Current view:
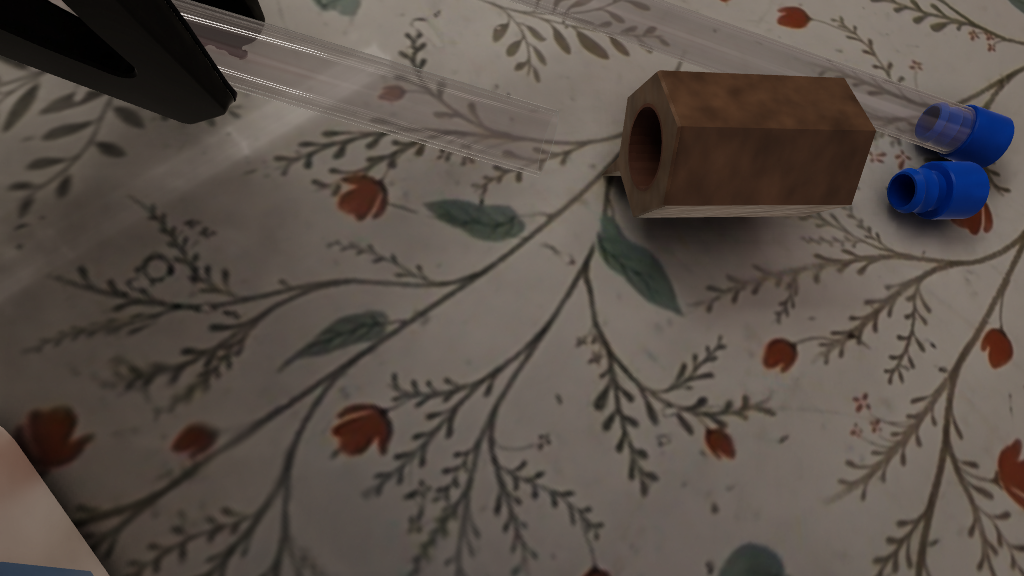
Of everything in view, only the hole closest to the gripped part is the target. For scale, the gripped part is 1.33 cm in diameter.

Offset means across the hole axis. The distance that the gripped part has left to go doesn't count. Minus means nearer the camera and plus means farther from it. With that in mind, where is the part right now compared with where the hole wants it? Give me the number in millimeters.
-3.4 mm
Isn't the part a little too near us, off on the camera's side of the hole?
Yes
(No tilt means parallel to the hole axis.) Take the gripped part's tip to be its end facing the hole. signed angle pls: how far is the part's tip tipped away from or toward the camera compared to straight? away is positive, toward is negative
-6°
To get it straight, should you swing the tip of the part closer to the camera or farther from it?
farther
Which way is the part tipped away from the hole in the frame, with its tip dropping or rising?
dropping
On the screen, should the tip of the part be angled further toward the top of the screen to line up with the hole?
Yes
